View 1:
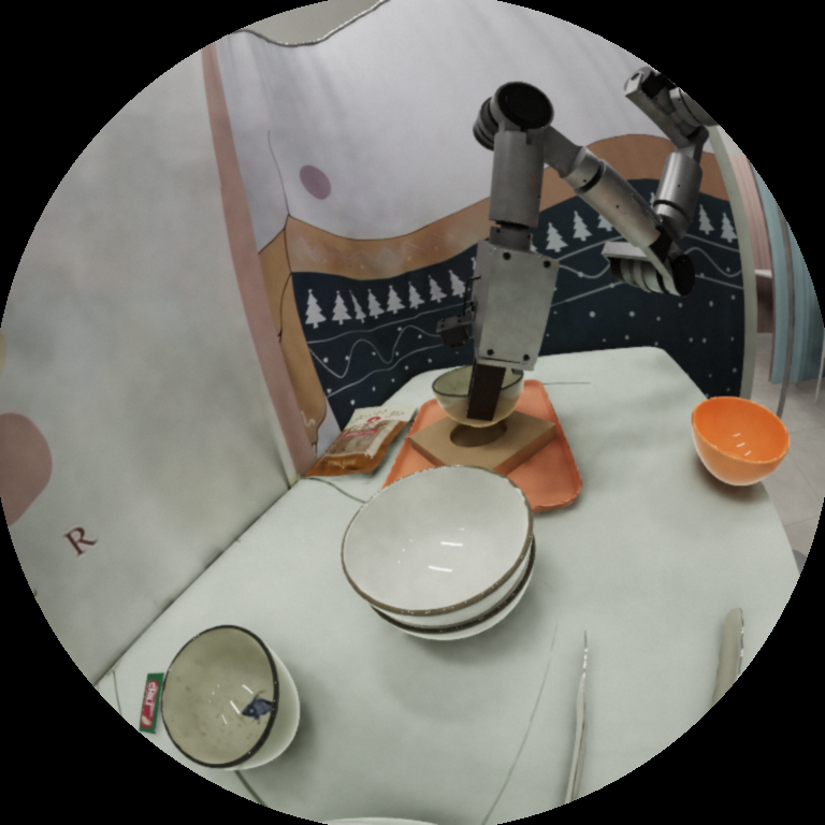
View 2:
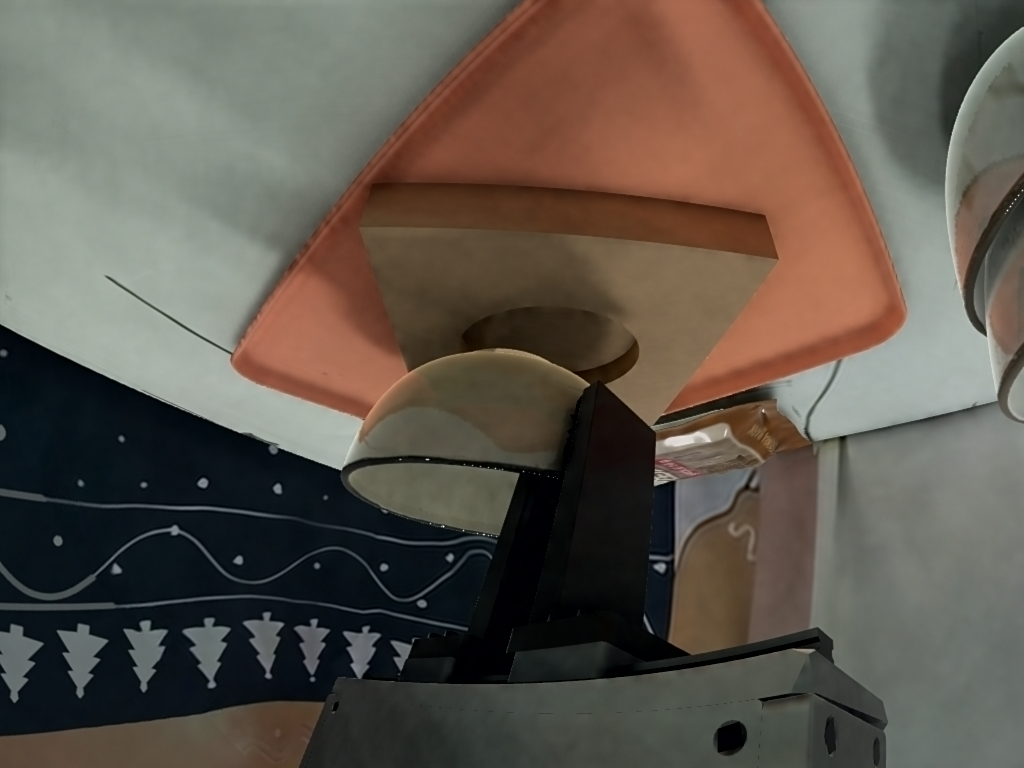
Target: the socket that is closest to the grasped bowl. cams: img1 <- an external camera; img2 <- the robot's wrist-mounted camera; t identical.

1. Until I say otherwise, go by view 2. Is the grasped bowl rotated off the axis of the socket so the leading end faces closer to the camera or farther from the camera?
Farther
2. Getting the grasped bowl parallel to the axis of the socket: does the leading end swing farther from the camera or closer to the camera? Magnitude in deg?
3 degrees closer
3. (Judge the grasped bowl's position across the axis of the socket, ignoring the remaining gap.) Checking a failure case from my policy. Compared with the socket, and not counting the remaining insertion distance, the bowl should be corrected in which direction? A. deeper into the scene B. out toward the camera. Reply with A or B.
B
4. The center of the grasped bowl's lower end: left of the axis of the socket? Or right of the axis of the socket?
Left
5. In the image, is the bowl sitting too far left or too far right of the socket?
Left
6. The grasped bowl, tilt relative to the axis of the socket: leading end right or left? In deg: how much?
4 degrees right
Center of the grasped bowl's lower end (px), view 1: (483, 418)
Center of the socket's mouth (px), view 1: (478, 430)
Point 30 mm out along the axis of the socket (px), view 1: (473, 409)
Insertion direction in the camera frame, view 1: [0.31, 0.87, 0.38]
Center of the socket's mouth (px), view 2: (548, 356)
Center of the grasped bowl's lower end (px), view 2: (508, 376)
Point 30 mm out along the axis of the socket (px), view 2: (546, 424)
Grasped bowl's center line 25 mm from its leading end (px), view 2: (501, 431)
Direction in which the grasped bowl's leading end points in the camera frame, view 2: [0.11, -0.89, 0.45]
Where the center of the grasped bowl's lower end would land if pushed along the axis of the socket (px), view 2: (509, 360)
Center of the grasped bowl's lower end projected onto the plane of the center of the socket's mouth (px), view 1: (484, 423)
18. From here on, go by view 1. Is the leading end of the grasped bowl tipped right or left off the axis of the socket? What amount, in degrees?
4 degrees left
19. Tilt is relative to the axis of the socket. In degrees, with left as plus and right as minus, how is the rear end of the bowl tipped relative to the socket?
-4°
